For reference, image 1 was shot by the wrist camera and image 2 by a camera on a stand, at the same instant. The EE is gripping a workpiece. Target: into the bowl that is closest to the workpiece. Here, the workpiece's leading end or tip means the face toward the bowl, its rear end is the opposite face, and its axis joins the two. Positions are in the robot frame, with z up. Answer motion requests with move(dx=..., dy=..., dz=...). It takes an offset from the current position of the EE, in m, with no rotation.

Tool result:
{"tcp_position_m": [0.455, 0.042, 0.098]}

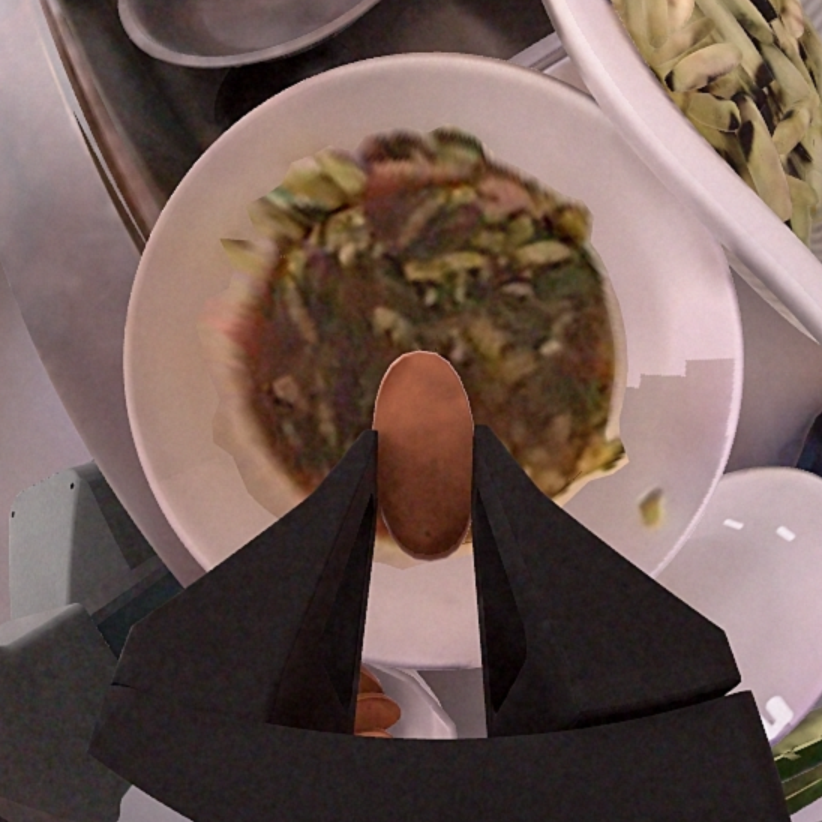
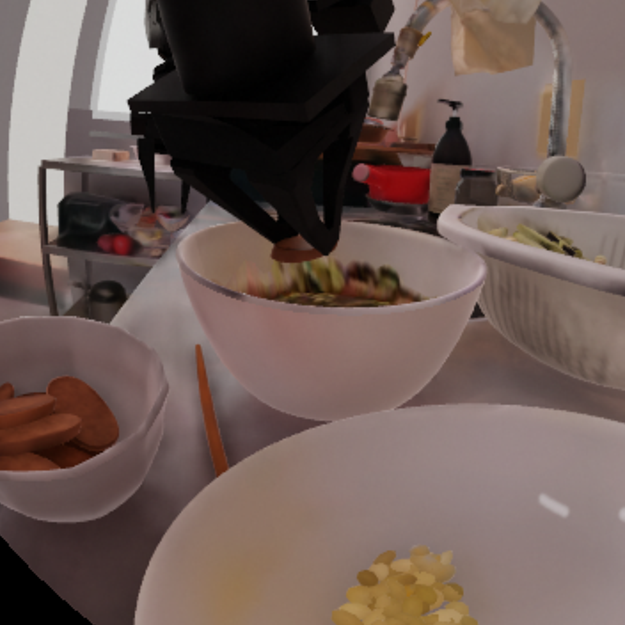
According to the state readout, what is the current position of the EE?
[0.455, 0.042, 0.098]

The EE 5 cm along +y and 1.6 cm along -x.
move(dx=-0.016, dy=0.050, dz=0.000)
